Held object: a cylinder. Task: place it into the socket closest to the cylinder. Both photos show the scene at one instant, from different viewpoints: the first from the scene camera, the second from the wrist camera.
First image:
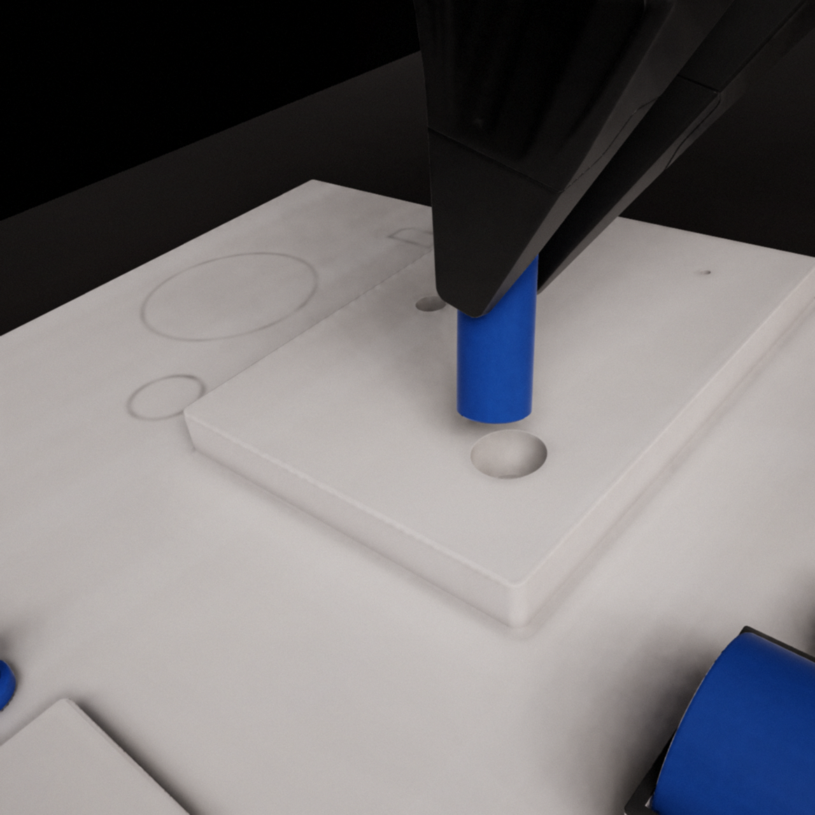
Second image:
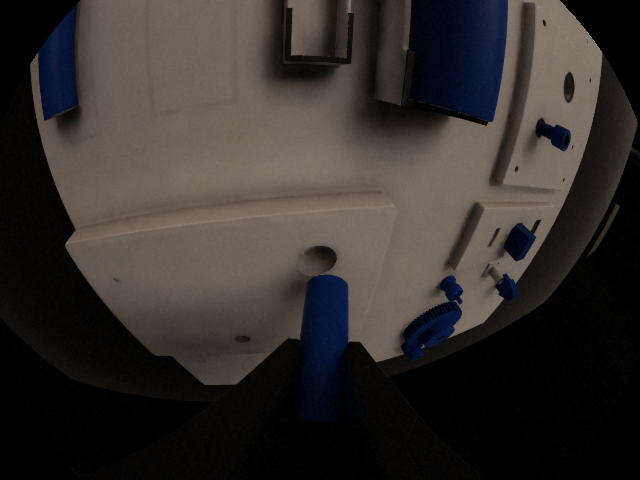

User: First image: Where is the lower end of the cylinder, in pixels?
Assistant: [493, 410]
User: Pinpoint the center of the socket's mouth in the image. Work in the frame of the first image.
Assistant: [508, 452]
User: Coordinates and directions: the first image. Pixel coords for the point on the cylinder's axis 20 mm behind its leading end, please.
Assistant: [496, 320]
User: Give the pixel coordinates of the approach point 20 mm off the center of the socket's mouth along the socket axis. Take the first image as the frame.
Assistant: [503, 379]
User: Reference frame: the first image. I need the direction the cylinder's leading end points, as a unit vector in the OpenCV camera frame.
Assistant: [0.01, 0.94, 0.35]
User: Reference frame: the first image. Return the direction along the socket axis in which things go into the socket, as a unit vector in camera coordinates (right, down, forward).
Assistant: [0.12, 0.80, 0.58]
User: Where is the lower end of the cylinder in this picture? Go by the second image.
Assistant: [327, 286]
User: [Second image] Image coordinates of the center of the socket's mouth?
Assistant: [316, 261]
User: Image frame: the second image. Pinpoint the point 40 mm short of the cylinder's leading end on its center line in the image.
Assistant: [320, 392]
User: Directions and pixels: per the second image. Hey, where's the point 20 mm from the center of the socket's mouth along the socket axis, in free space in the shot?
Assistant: [328, 300]
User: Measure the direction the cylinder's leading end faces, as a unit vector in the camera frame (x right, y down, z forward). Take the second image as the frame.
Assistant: [0.07, -0.70, 0.72]
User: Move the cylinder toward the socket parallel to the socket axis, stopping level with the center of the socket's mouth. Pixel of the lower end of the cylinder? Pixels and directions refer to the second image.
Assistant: [320, 264]
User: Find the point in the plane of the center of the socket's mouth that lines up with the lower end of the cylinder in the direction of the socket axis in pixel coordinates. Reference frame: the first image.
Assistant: [497, 454]
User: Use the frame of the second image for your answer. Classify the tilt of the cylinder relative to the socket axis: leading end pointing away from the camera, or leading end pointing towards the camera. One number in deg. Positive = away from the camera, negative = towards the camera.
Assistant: -2
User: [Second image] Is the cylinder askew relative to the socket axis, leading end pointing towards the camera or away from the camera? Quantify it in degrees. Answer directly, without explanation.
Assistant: towards, 2 degrees
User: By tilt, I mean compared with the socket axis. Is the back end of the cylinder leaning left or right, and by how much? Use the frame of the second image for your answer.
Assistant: Left, 16°
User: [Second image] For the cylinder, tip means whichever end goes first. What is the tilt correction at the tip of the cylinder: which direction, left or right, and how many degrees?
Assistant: Left, 16°
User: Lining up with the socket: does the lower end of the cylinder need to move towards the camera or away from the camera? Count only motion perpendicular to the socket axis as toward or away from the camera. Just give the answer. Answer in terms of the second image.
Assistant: towards
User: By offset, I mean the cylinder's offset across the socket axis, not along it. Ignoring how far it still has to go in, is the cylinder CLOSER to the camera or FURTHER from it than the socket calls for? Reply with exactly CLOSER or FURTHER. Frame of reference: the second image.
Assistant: FURTHER
